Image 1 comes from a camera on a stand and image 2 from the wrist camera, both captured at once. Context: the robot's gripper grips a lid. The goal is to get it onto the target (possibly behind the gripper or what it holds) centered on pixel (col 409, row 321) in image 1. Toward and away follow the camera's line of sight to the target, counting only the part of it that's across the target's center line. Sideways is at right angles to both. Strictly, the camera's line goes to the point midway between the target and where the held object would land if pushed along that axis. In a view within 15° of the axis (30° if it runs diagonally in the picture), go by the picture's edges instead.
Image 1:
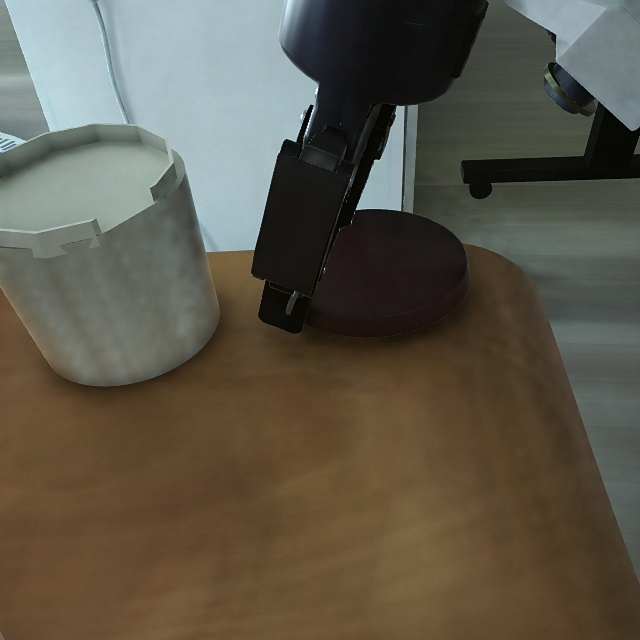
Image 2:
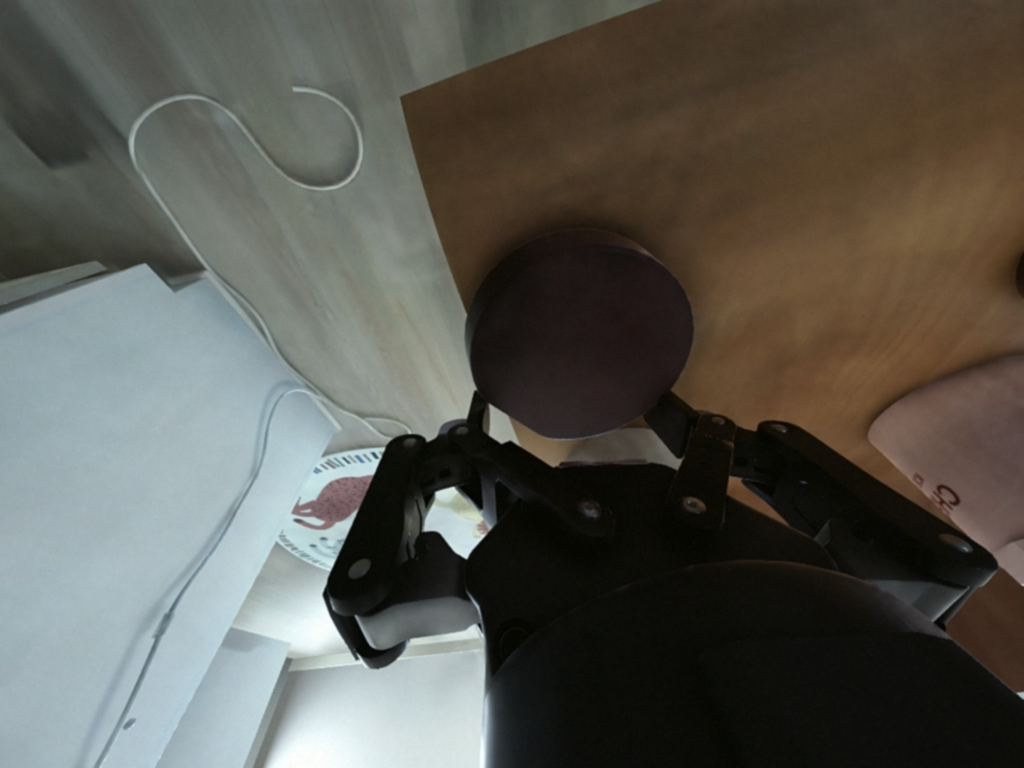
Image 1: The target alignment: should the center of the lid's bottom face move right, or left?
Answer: Right

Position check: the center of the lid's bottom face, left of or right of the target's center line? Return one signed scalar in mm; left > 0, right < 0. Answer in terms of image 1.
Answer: 19.8

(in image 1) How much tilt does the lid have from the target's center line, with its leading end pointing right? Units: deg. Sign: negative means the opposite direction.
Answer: 2

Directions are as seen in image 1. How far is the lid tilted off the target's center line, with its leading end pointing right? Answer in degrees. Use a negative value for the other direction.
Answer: 2

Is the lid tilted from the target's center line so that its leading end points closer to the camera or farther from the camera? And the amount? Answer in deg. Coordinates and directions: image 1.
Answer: 0°

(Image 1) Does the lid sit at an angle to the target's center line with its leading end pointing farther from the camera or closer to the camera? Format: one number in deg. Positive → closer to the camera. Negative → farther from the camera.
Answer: 0

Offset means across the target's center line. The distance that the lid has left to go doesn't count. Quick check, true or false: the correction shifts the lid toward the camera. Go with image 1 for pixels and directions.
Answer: True

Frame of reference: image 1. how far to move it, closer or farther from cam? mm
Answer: closer, 29.2 mm
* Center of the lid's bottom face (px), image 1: [371, 278]
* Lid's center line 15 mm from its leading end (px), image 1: [370, 255]
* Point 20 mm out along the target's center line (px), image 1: [411, 290]
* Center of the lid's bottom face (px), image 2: [567, 345]
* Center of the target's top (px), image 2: [629, 289]
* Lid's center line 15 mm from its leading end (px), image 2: [573, 365]
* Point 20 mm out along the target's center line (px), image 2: [648, 310]
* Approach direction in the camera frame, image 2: [-0.05, -0.64, 0.77]
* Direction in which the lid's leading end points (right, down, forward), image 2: [-0.05, -0.67, 0.74]
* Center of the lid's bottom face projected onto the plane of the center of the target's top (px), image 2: [565, 341]
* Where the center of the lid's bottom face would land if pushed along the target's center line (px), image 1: [371, 284]
